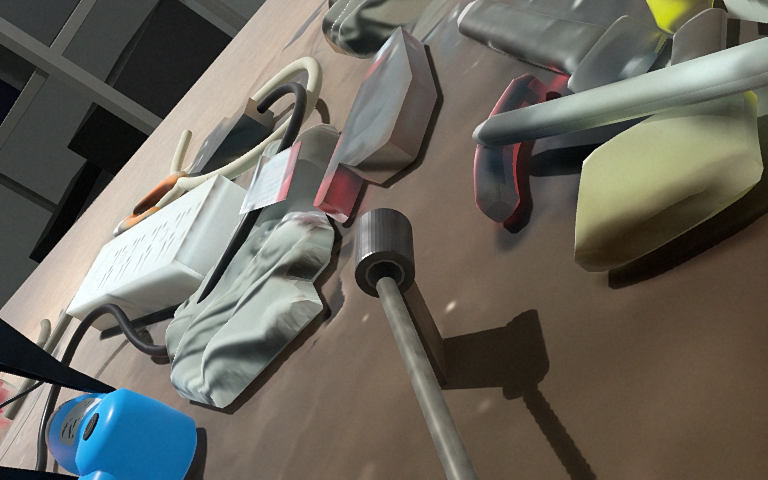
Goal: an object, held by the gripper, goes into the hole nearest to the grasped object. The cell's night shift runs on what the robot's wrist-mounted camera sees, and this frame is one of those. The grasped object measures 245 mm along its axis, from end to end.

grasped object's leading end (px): (386, 286)
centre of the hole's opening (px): (384, 275)
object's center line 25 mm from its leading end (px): (403, 329)
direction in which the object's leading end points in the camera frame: [-0.16, -0.36, 0.92]
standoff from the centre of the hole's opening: 4.7 mm
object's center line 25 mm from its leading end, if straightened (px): (388, 353)
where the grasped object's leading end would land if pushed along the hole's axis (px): (385, 274)
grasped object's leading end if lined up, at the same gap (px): (385, 286)

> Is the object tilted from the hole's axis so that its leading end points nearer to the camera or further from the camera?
further

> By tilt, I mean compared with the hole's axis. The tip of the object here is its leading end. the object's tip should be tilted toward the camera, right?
yes

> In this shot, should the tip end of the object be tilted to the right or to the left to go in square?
It should be tilted to the right.

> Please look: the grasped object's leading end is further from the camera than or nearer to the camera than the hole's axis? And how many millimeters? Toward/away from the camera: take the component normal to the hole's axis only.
nearer, 0.2 mm
